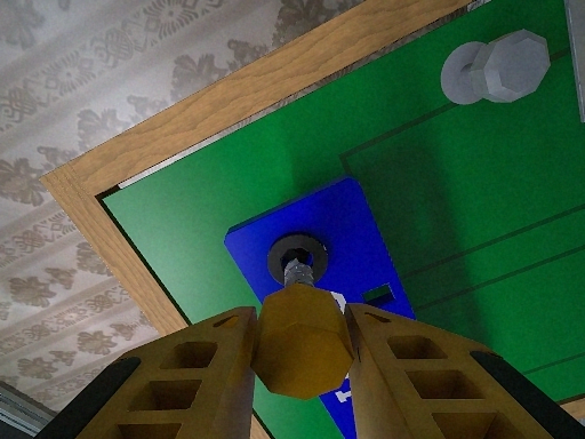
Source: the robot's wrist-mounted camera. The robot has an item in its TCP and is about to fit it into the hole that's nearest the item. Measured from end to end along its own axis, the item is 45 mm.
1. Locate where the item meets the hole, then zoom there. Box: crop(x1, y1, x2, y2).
crop(240, 210, 370, 340)
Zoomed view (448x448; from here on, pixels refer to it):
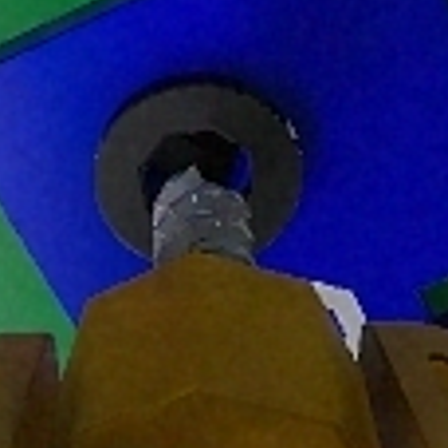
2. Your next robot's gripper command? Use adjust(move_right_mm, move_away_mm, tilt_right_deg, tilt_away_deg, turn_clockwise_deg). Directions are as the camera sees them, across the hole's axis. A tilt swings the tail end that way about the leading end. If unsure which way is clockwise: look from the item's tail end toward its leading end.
adjust(-0.3, 0.4, 0, -1, 0)
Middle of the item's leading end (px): [201, 203]
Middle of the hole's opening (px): [197, 181]
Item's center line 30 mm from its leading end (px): [208, 391]
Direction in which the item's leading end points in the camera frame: [0.00, -0.37, 0.93]
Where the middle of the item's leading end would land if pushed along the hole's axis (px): [200, 178]
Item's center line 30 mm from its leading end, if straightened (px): [208, 386]
